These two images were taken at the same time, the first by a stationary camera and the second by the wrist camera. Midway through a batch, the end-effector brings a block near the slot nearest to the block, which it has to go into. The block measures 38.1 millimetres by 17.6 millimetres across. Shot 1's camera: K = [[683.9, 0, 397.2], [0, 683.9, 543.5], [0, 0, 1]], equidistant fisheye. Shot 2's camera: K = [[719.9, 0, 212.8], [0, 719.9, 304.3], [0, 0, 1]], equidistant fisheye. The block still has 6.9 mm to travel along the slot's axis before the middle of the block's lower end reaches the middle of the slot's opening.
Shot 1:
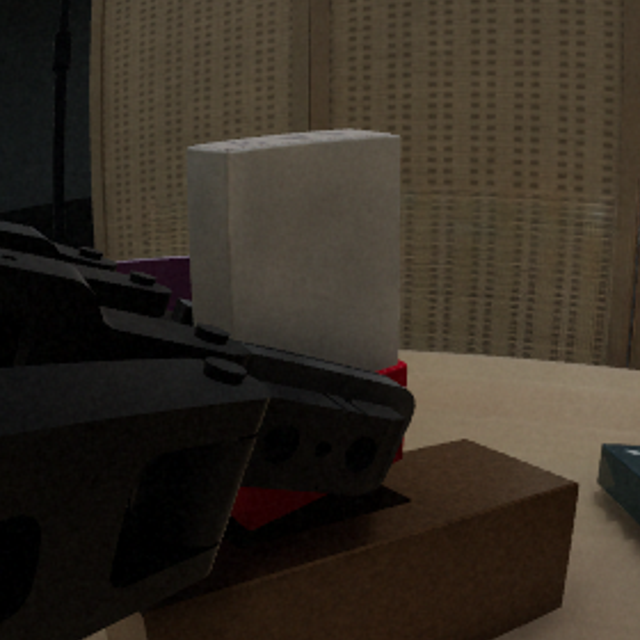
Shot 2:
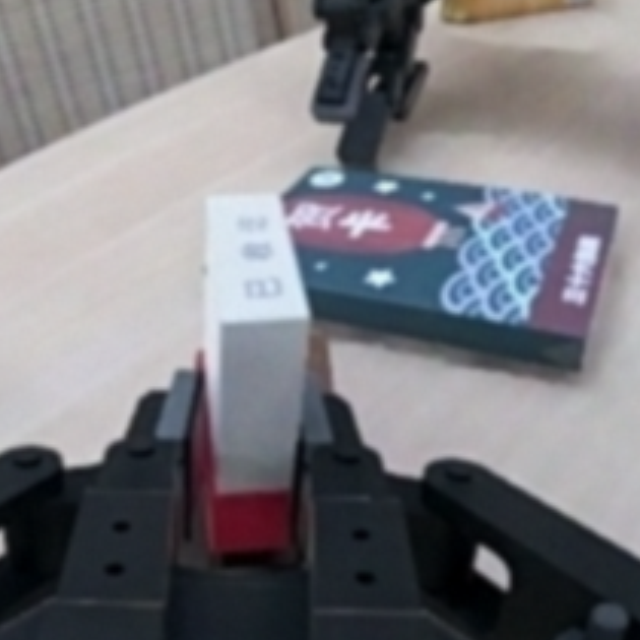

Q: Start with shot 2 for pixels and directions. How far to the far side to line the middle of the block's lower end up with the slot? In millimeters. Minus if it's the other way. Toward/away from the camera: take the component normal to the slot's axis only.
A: -0.6
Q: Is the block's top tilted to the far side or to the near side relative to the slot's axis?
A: near side
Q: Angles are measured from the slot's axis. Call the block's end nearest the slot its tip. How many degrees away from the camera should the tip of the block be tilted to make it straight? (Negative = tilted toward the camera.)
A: -9.7°
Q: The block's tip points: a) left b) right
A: a
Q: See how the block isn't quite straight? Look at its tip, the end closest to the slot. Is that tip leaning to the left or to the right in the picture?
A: Left
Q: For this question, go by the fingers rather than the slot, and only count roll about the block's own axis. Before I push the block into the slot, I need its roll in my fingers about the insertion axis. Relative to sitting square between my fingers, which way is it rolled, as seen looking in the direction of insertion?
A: Counterclockwise
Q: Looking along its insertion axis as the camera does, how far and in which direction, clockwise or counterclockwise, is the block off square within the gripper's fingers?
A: It's 7.0° counterclockwise off square in the fingers.
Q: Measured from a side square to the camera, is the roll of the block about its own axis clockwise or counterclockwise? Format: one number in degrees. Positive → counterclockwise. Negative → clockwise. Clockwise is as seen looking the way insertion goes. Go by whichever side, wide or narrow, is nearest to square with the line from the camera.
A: 7.7
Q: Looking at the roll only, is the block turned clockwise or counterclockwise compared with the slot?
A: counterclockwise
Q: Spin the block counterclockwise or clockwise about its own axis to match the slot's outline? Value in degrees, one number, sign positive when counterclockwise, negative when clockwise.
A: -6.0
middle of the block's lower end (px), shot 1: (305, 473)
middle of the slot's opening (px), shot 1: (307, 507)
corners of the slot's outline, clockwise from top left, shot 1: (198, 513), (361, 474), (413, 501), (238, 549)
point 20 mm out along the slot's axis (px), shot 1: (304, 411)
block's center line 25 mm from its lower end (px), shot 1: (300, 359)
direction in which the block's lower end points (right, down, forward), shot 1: [-0.04, 0.77, 0.64]
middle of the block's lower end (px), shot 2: (243, 477)
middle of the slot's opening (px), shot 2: (253, 497)
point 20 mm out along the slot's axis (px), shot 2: (237, 438)
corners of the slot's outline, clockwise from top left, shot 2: (216, 441), (291, 432), (296, 562), (208, 570)
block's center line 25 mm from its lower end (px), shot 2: (246, 408)
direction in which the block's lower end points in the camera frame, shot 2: [0.01, 0.74, 0.67]
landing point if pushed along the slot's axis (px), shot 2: (248, 496)
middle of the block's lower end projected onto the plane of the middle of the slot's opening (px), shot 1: (306, 505)
